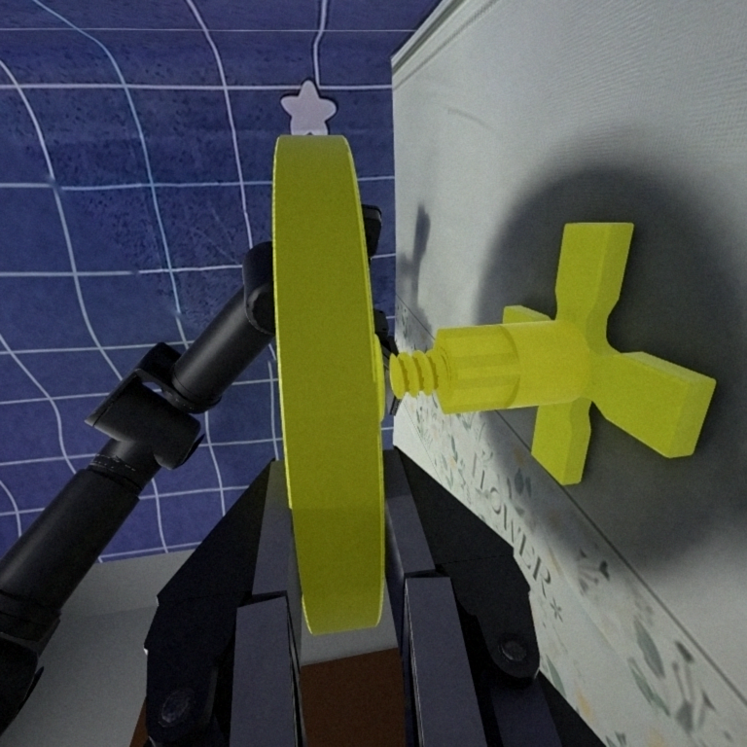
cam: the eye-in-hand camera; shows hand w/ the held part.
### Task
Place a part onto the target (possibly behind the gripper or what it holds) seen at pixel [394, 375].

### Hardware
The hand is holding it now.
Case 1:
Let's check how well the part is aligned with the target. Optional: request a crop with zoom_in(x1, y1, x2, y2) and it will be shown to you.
zoom_in(290, 290, 450, 450)
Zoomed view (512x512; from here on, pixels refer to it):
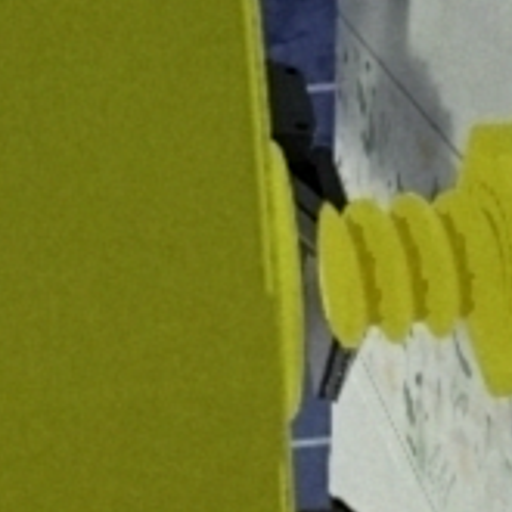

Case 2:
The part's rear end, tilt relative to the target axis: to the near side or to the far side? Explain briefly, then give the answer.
If it were straight, the part would be seen about 81° from end-on
It's seen about 82° from end-on
Its rear end leans 82 - 81 = 1° to the far side, so its leading end points to the near side
Answer: far side

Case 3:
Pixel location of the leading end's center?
(281, 280)

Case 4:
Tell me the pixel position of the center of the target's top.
(332, 274)

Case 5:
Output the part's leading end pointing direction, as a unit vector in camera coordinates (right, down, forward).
[0.99, -0.07, 0.12]

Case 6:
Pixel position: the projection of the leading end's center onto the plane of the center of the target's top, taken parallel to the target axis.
(328, 276)

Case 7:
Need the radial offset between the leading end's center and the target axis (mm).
3.0 mm
